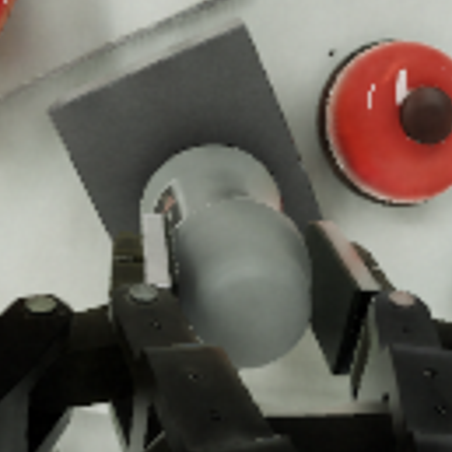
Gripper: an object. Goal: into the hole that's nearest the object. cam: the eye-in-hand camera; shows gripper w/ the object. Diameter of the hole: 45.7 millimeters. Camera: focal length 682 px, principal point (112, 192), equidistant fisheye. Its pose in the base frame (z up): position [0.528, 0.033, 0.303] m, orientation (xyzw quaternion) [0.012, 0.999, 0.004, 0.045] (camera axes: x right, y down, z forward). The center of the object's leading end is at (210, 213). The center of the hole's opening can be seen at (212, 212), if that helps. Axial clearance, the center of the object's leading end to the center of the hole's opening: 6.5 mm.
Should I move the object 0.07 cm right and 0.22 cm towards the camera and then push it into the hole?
No. That move goes the wrong way. Tilt the object's rear end 6 degrees left, pivoting on its leading end. Shift the object 0.07 cm right and 0.22 cm away from the camera. Then push it straight in.
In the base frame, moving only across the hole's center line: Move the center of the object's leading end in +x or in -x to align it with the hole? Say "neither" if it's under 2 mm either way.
neither
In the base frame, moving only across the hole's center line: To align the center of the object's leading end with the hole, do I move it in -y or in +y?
+y
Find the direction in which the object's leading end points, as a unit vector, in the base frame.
[0.07, -0.30, -0.95]
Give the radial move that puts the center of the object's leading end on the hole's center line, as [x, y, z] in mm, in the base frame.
[-0.9, 2.0, -0.6]
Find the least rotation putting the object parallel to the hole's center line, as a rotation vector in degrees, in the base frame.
[-1, 5, -2]
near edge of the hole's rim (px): (205, 143)
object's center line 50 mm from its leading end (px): (237, 281)
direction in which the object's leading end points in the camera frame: [0.00, -0.31, 0.95]
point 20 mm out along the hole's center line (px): (215, 235)
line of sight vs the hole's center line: 21 degrees
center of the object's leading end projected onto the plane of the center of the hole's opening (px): (209, 205)
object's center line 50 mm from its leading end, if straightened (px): (217, 285)
